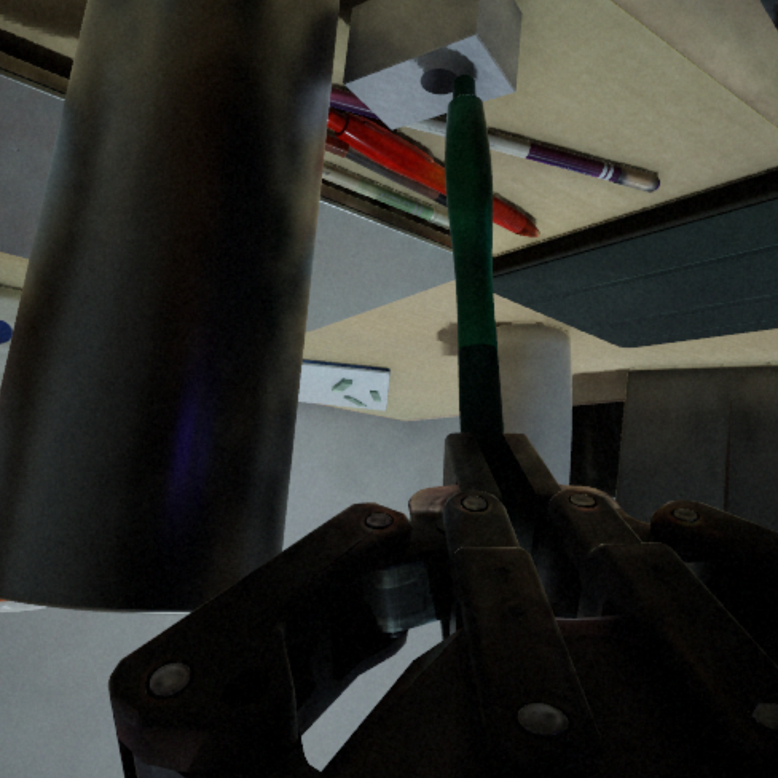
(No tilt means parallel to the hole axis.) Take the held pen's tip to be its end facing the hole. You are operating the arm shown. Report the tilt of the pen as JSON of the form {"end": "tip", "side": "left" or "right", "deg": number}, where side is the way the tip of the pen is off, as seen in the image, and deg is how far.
{"end": "tip", "side": "left", "deg": 7}
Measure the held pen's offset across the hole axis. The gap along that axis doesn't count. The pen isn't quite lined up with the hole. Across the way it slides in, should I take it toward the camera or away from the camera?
away
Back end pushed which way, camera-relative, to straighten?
Away from the camera.
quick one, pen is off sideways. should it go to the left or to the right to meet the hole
to the left
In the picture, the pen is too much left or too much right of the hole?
Too much right
